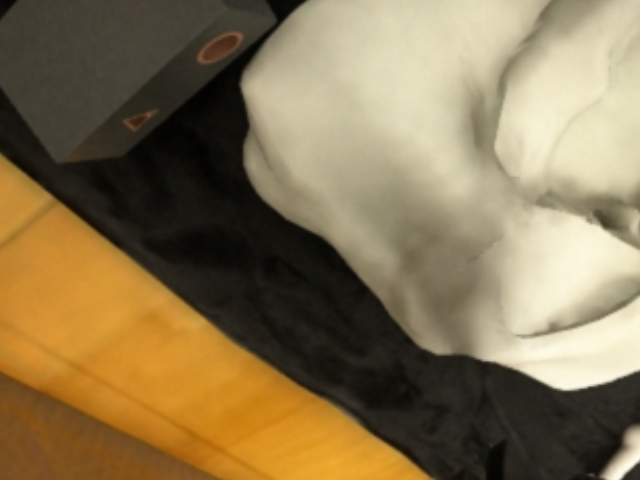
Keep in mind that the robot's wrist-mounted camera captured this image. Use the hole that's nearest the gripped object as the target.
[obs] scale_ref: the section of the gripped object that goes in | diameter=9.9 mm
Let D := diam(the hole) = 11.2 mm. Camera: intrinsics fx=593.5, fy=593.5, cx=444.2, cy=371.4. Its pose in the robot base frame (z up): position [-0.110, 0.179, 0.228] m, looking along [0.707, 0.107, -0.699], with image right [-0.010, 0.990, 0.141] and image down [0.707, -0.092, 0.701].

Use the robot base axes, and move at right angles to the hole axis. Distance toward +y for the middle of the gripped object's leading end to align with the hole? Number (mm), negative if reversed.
-2.5

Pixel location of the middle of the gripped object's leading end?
(481, 446)

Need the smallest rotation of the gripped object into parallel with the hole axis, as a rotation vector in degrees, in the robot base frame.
[-9, 21, -6]

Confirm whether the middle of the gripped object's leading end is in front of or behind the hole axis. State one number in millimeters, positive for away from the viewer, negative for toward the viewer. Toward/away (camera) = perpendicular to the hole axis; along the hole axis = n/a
1.7

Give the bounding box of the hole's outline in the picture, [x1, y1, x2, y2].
[202, 35, 238, 60]

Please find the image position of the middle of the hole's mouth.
(220, 48)

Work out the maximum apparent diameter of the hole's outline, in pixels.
41

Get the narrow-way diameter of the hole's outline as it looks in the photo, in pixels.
16

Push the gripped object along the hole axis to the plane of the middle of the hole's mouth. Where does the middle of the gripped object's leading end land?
(230, 44)

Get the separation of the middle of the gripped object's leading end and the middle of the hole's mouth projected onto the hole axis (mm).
140.0

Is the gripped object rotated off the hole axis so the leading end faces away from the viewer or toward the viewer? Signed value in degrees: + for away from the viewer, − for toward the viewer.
24

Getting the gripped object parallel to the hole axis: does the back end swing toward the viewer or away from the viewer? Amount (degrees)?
24 deg away

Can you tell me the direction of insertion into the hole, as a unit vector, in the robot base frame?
[-0.75, -0.45, -0.48]

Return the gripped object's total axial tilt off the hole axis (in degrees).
24
